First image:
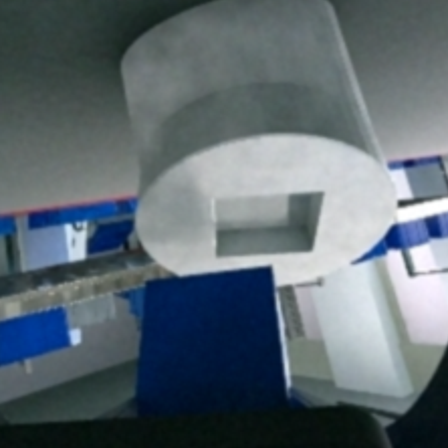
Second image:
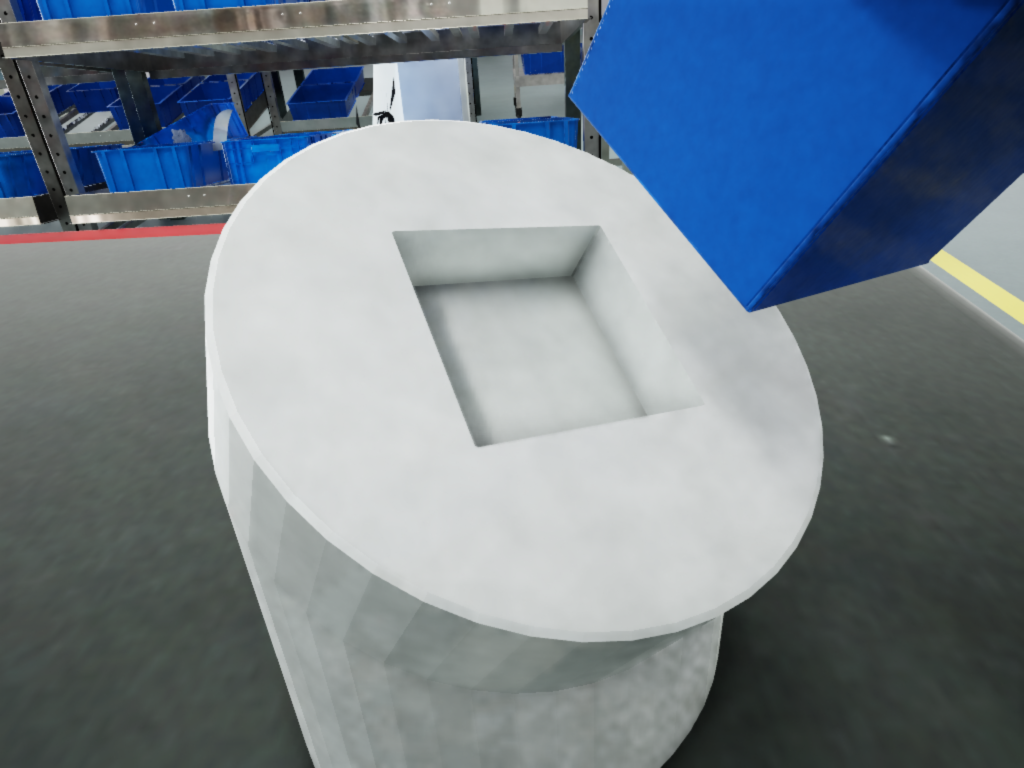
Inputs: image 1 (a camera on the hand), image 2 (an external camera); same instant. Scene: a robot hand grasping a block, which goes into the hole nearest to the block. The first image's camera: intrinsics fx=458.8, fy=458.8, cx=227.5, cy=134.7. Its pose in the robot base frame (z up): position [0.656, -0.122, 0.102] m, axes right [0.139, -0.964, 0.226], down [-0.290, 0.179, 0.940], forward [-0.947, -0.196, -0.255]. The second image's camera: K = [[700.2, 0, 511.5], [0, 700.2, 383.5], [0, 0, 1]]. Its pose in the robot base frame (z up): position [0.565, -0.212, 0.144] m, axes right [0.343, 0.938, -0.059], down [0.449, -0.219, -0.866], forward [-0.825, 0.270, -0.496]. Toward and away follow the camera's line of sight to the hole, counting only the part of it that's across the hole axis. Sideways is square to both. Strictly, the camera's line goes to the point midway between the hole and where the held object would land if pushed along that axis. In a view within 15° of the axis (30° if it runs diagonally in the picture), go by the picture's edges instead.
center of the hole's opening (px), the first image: (266, 227)
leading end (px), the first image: (218, 300)
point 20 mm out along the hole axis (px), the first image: (272, 269)
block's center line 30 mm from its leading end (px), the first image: (221, 388)
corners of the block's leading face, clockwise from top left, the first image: (144, 279), (272, 264), (282, 318), (175, 330)
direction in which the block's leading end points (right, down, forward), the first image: [-0.04, -0.71, 0.70]
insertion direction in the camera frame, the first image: [-0.05, -0.70, 0.71]
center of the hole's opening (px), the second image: (548, 318)
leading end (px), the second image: (751, 182)
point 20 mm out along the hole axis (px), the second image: (593, 235)
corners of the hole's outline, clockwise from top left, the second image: (391, 231), (600, 225), (705, 405), (475, 447)
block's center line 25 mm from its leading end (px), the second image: (864, 24)
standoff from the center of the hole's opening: 33 mm
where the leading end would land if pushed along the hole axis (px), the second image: (652, 319)
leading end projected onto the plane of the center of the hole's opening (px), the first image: (215, 226)
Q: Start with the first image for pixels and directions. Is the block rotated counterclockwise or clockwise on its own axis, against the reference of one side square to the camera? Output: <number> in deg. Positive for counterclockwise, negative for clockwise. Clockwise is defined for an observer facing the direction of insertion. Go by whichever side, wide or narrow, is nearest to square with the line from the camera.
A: 9
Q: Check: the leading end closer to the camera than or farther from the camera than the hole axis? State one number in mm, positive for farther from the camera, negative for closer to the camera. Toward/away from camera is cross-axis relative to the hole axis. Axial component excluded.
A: -4
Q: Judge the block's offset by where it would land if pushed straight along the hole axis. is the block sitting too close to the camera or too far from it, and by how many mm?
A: too close to the camera, 4 mm
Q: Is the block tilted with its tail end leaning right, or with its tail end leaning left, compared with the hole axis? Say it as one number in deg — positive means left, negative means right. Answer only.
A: 1
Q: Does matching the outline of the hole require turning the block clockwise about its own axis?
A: yes
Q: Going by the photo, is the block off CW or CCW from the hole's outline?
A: It's off 8° CCW.
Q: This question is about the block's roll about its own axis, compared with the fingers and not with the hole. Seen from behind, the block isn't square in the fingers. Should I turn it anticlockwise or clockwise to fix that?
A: clockwise
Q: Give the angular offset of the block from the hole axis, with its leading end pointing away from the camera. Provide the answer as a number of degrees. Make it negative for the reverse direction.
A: -1
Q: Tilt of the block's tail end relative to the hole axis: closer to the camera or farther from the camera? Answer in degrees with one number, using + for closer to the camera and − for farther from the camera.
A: -1
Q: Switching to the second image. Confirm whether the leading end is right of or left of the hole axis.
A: right
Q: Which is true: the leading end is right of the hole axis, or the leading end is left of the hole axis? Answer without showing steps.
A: right
